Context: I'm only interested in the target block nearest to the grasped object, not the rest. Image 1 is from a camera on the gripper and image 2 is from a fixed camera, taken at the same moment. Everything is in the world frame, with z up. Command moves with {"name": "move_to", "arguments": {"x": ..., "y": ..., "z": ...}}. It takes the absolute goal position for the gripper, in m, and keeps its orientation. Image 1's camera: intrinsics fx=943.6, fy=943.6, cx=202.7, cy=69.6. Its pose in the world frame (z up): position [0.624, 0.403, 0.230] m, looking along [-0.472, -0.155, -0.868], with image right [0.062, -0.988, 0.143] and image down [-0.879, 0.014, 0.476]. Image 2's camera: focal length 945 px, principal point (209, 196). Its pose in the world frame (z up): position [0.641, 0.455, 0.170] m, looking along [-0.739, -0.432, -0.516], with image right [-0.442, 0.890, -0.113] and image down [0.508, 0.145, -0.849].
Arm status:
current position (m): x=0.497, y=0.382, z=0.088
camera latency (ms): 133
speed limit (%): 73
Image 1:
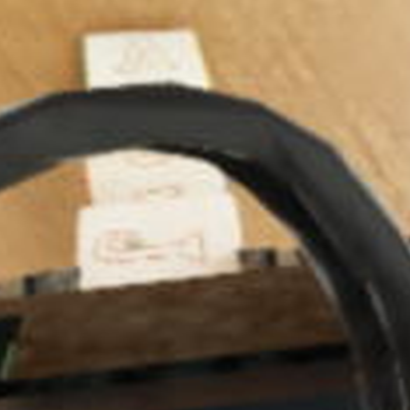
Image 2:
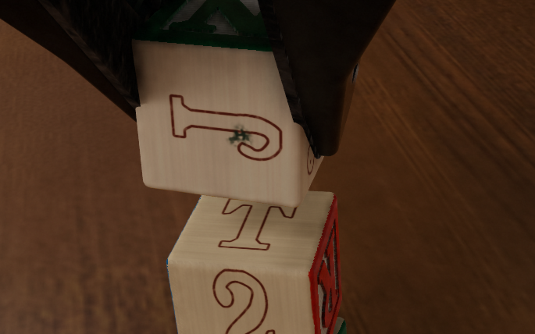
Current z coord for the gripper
0.088 m

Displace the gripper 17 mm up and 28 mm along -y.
{"name": "move_to", "arguments": {"x": 0.497, "y": 0.354, "z": 0.105}}

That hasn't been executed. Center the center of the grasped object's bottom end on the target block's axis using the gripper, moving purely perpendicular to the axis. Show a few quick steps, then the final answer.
Now at x=0.497, y=0.382, z=0.088
Move by x=-0.006, y=-0.003, z=0.000
x: 0.497 - 0.006 = 0.491
y: 0.382 - 0.003 = 0.379
z: 0.088 + 0.000 = 0.088
Answer: {"name": "move_to", "arguments": {"x": 0.491, "y": 0.379, "z": 0.088}}
